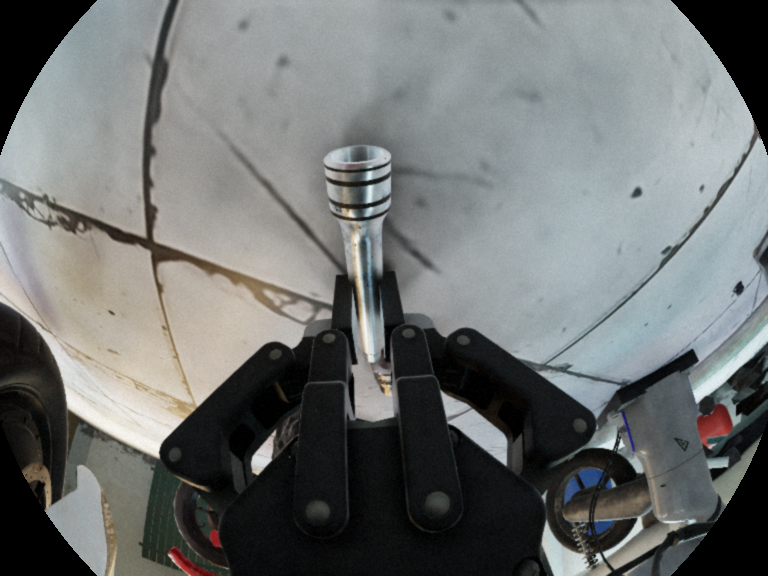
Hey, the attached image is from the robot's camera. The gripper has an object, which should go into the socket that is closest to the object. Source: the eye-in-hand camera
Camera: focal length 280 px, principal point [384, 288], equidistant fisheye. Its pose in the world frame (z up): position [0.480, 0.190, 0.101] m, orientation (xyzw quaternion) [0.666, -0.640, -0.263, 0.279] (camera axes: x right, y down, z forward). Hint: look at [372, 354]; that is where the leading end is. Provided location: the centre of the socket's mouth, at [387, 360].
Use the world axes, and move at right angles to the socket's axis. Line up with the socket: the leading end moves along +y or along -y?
-y
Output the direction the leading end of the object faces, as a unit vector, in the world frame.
[-1.00, -0.05, 0.00]
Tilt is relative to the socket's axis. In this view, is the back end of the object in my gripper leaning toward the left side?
No
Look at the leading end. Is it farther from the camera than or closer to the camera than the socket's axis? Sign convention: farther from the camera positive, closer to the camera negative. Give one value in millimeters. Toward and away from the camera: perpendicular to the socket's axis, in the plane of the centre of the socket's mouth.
3
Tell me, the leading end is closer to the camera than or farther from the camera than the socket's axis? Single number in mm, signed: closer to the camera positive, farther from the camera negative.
-3
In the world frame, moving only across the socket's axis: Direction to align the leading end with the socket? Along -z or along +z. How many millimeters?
2 mm +z
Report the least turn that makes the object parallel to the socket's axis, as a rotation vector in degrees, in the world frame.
[0, 0, 5]
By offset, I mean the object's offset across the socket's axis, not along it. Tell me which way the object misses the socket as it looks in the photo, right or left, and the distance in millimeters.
Left, 9 millimeters
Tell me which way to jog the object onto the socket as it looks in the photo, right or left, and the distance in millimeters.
Right, 9 millimeters
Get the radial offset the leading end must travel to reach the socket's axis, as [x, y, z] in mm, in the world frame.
[1.3, -9.1, 1.5]
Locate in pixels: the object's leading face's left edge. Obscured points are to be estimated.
[363, 356]
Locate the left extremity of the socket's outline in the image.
[377, 362]
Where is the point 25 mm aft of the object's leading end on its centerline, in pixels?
[370, 331]
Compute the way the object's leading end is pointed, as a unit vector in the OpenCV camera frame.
[0.01, 0.71, 0.71]
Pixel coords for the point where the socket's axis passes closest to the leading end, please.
[386, 356]
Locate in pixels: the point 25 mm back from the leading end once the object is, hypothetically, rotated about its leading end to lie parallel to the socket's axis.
[366, 331]
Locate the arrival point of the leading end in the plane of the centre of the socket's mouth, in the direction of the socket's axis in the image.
[373, 359]
